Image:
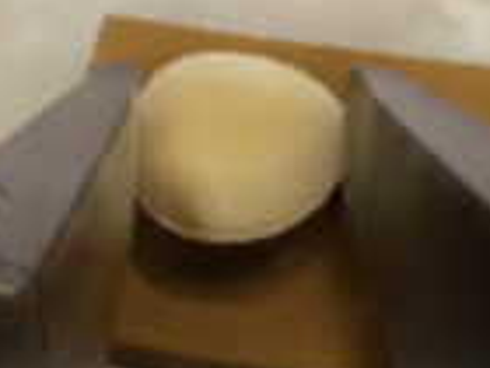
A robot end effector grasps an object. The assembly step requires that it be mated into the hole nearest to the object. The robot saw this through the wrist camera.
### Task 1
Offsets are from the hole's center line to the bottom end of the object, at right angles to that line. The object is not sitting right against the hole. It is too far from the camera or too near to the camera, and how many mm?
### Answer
Too far from the camera, by 2.5 mm.
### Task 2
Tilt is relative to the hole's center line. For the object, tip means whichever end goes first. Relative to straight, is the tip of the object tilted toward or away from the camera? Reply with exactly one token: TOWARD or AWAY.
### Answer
TOWARD
